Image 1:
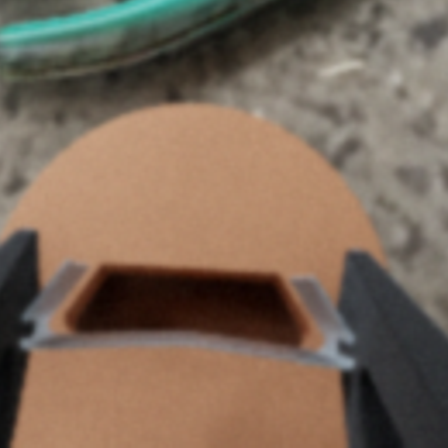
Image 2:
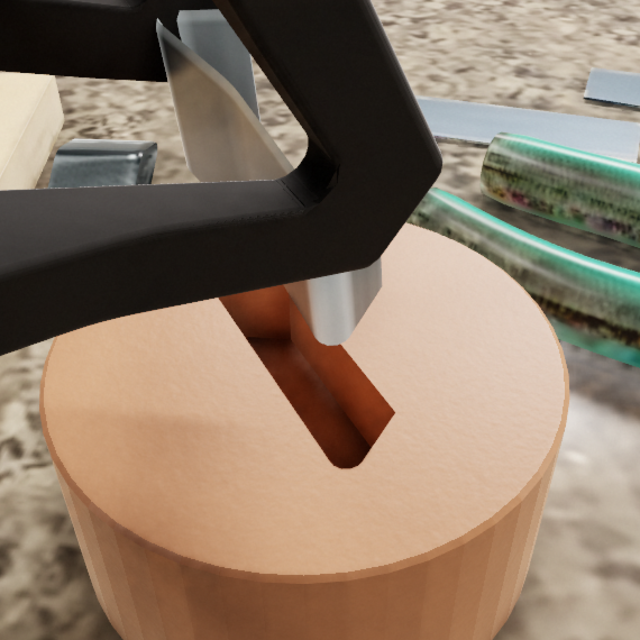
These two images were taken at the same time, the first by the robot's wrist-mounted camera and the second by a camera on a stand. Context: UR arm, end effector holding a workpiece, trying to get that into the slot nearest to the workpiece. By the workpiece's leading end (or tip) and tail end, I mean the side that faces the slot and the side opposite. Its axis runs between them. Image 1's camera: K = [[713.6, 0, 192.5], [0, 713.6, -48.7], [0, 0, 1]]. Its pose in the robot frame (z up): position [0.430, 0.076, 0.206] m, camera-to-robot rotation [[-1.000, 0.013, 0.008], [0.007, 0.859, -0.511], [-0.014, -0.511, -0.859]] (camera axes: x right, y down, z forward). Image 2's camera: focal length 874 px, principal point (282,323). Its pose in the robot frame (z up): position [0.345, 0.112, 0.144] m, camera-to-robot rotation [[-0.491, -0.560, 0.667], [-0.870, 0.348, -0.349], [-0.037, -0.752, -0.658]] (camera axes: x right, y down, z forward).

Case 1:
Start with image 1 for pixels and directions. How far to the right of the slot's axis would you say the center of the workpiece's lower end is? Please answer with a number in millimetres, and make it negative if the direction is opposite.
0.4

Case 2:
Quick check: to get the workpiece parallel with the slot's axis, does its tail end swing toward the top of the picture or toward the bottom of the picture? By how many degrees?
6° up

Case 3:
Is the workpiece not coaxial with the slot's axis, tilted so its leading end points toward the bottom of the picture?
No

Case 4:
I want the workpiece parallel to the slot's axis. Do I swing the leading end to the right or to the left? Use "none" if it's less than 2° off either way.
none

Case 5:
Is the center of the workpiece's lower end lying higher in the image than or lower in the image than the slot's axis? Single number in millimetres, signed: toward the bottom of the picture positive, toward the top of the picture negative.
2.6
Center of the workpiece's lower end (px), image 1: (187,308)
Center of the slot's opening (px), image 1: (188,303)
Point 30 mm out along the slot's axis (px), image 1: (184,287)
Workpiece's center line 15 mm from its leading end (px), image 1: (187,310)
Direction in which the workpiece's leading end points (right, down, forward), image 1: [-0.01, 0.43, 0.90]
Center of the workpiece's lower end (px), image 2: (282,229)
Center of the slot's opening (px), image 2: (301,352)
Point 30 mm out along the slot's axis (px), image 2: (296,190)
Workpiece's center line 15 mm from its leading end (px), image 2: (268,136)
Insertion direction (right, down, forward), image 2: [0.04, 0.75, 0.66]
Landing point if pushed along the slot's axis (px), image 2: (288,359)
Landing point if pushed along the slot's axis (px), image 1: (190,318)

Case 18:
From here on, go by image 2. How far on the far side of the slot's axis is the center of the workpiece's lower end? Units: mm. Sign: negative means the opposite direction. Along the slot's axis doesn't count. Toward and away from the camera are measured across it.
-1.5

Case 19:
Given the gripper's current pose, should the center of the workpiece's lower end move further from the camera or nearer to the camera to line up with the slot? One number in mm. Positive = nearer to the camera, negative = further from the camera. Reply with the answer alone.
-1.5
